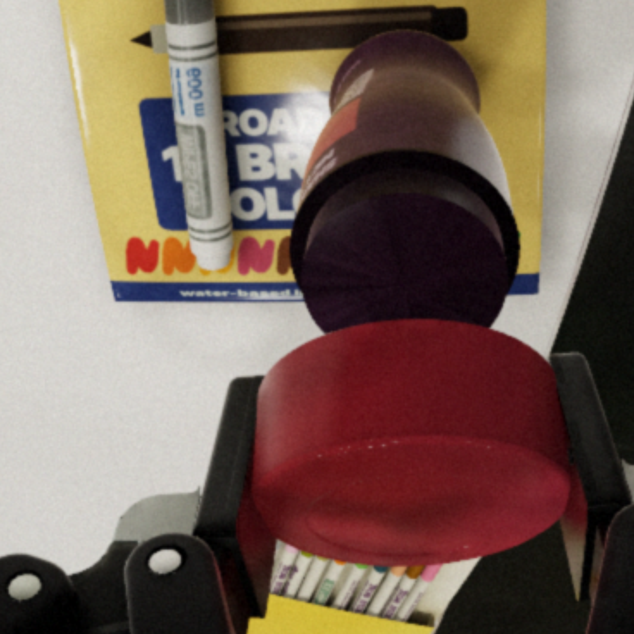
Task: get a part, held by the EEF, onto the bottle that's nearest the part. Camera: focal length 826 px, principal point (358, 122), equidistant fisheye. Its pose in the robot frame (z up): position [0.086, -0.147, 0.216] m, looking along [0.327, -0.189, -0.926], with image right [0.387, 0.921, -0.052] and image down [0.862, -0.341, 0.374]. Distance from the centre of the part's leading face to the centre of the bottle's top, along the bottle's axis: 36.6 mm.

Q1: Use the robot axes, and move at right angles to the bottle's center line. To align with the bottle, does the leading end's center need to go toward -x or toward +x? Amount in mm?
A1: 0.5 mm -x
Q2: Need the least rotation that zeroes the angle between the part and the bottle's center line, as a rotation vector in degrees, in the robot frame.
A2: [-4, -17, 0]
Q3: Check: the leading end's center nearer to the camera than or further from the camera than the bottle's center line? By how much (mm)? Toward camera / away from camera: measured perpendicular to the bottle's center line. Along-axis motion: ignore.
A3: 0.2 mm further
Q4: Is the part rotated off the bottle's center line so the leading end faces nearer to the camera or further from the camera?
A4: Nearer
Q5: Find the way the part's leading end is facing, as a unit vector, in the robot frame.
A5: [-0.29, 0.07, -0.95]
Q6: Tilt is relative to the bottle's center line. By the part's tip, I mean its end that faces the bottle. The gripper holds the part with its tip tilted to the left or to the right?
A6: The tip is tilted to the left.
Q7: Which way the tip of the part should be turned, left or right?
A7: It should be turned to the right.
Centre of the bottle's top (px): (404, 285)
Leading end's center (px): (408, 406)
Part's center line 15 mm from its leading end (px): (411, 487)
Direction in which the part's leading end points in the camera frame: [0.00, -0.64, 0.77]
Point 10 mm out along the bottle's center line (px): (404, 313)
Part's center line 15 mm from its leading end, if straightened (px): (408, 470)
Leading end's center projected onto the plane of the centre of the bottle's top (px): (408, 286)
